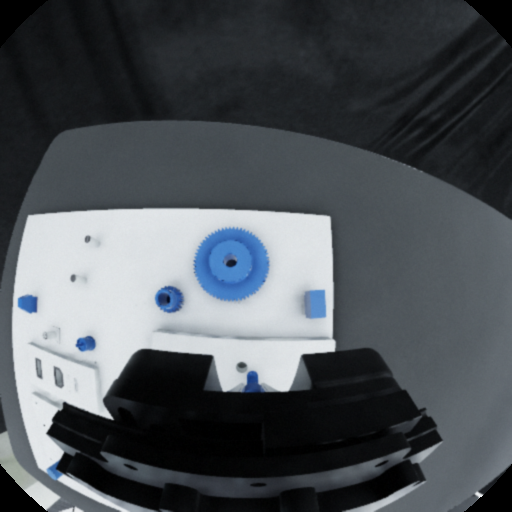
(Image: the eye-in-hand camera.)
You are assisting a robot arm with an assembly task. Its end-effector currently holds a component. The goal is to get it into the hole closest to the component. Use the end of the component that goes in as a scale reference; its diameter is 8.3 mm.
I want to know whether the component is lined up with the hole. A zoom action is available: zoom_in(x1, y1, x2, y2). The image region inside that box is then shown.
zoom_in(190, 330, 290, 430)
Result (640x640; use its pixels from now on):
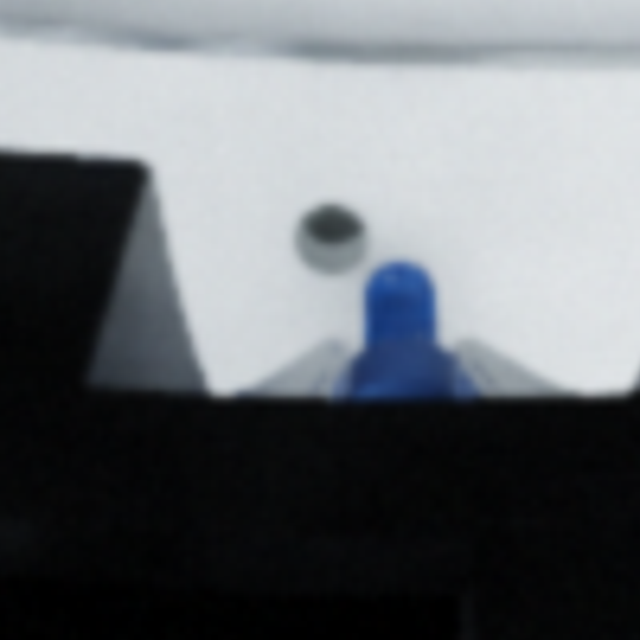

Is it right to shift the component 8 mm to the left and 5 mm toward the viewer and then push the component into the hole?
Not yet. Swing the component's back end 15.1° toward the viewer, pivoting on its leading end. Then make that move, and guide it straight in.
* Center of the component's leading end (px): (399, 286)
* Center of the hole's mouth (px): (331, 240)
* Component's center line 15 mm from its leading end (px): (401, 354)
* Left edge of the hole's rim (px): (293, 239)
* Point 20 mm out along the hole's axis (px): (327, 286)

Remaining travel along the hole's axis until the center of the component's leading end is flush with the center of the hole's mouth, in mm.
Can't tell exactly at this size: about 0 to 7 mm. A closer look would settle it.
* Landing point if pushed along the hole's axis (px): (399, 282)
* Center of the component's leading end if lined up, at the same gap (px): (330, 244)
